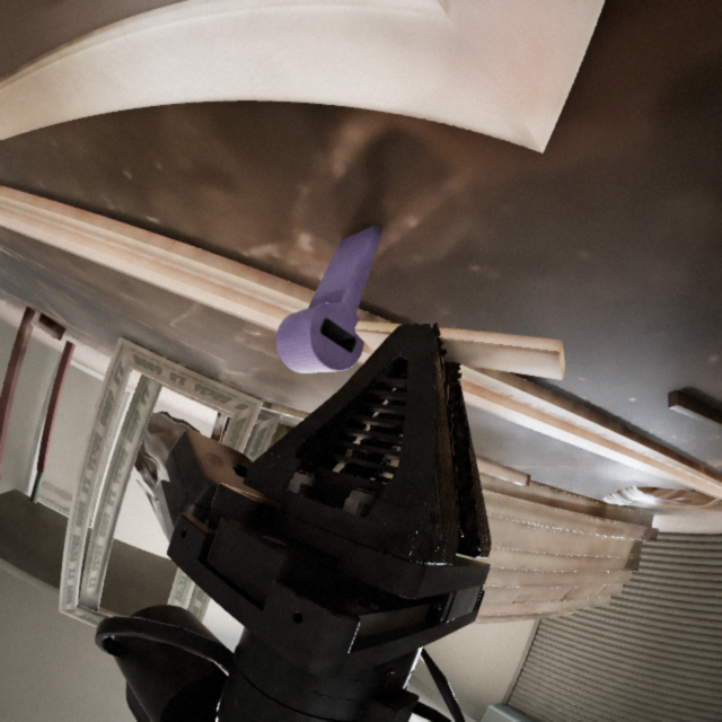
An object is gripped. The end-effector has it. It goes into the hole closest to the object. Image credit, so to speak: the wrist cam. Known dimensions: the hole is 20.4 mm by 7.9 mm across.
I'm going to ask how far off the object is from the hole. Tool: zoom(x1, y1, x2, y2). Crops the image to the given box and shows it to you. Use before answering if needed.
zoom(280, 190, 570, 480)
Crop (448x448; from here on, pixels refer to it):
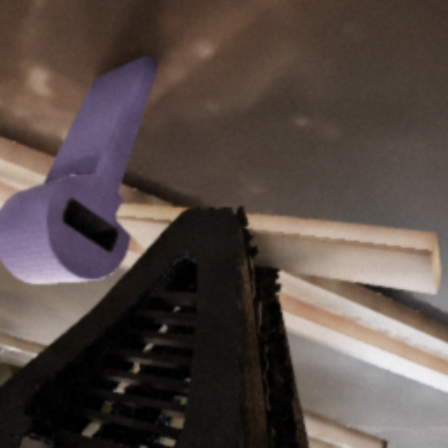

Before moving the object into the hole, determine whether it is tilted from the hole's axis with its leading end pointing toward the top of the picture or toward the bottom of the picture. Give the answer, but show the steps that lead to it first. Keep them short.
Leading end at x=135, y=227
50 mm back along its center line: x=304, y=247
If it were straight, that would be at x=292, y=203
The difference has a component of 46.4 px toward the bottom of the picture
At about 4.49 px/mm, that's 46.4 / 4.49 = 10.3 mm
Its back end leans asin(10.3 / 50) = 12° that way, so its leading end points toward the top of the picture
So: up

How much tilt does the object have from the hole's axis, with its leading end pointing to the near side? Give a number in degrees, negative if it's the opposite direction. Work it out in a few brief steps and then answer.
If it were straight, the object would be seen about 44° from end-on
It's seen about 51° from end-on
Its back end leans 51 - 44 = 7° to the far side, so its leading end points to the near side
So: 7

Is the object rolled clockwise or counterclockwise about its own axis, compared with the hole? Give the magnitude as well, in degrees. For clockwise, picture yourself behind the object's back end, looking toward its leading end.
clockwise, 3°

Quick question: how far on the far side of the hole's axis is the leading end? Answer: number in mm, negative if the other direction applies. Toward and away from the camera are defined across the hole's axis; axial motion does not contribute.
-2.1
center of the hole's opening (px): x=91, y=225
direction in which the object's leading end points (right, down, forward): [-0.76, -0.13, 0.64]
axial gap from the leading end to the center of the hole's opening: 21.6 mm
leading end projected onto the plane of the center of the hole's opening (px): x=87, y=235
